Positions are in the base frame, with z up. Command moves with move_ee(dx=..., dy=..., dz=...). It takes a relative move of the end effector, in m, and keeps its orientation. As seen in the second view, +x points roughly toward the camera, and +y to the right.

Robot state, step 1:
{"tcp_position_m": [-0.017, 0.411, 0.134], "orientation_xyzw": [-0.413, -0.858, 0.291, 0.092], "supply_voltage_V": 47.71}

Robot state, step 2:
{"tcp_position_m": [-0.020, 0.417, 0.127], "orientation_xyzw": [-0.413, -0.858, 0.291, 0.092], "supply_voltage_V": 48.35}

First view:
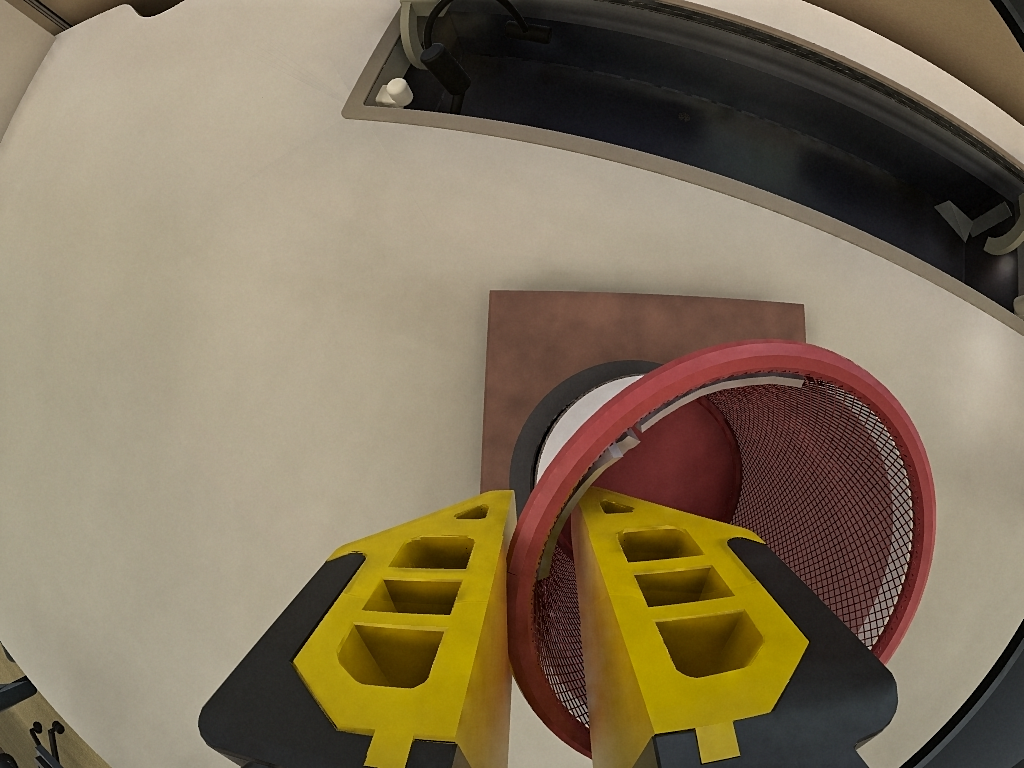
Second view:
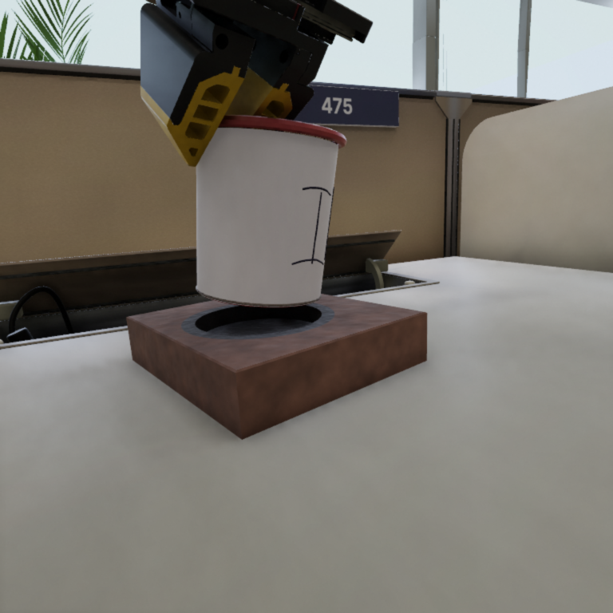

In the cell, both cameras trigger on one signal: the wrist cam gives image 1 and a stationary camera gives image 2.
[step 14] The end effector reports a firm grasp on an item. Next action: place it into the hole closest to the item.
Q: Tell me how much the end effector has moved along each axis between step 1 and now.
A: [-0.003, 0.006, -0.007]
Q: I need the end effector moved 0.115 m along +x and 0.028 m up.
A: move_ee(dx=0.115, dy=0.000, dz=0.028)
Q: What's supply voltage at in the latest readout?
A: 48.35 V
